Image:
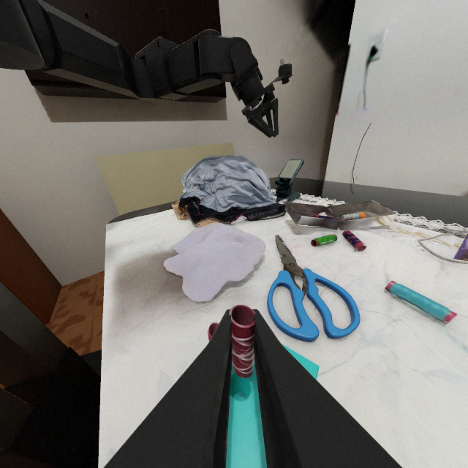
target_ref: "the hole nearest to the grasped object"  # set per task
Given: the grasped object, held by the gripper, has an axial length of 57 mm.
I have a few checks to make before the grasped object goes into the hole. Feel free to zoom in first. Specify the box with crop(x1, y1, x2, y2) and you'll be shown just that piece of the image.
crop(180, 310, 300, 430)
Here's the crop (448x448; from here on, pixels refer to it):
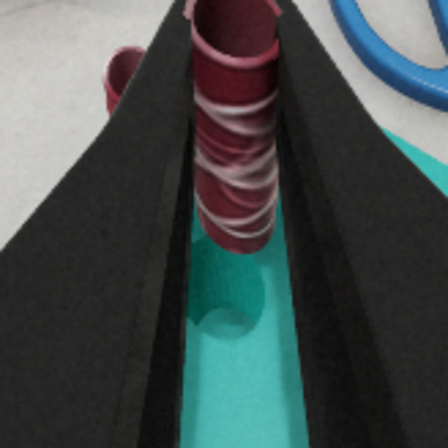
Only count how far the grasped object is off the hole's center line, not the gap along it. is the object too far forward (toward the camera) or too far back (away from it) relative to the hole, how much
too far back, 7 mm
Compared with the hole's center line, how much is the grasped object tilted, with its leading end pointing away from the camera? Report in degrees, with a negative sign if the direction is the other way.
1
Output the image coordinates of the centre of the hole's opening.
[220, 284]
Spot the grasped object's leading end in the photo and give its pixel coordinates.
[235, 210]
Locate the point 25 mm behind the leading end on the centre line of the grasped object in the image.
[235, 138]
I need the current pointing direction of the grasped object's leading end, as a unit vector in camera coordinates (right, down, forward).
[0.03, 0.88, 0.48]
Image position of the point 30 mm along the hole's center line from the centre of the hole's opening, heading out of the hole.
[208, 206]
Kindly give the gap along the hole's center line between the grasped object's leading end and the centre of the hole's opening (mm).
11
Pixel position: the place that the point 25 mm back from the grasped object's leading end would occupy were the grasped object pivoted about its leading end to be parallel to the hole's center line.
[226, 138]
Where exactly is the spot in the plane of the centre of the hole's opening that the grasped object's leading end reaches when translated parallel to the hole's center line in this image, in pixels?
[238, 236]
